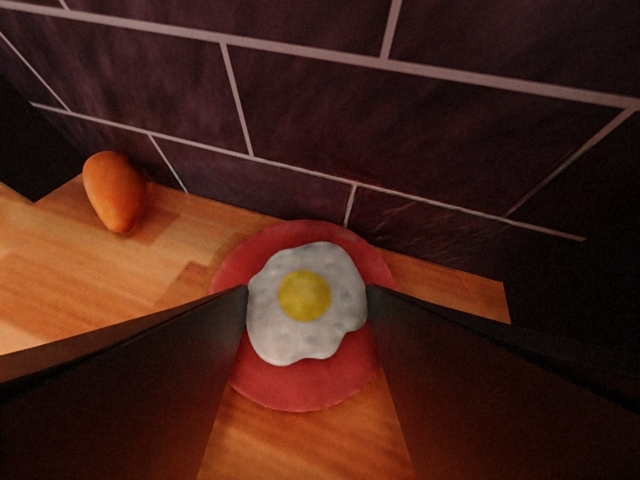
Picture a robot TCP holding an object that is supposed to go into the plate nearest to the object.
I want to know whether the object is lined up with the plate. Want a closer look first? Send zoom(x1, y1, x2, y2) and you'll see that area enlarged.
zoom(140, 140, 480, 480)
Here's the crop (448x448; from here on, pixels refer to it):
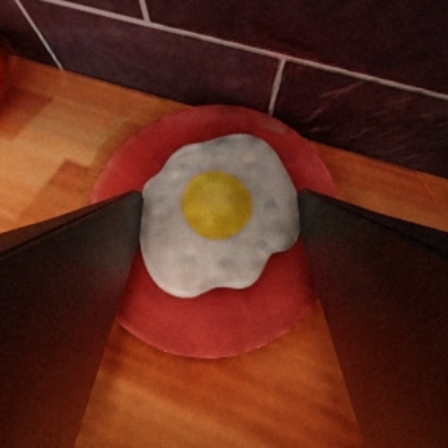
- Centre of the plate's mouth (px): (219, 200)
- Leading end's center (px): (218, 206)
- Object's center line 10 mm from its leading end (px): (218, 201)
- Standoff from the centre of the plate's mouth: 0.005 m
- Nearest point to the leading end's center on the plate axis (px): (219, 196)
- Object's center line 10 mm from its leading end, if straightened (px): (218, 196)
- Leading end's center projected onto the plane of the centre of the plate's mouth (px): (218, 210)

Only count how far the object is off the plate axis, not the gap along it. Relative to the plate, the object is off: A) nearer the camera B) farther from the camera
A

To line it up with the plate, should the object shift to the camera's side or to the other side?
the other side

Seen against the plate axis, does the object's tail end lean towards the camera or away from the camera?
Towards
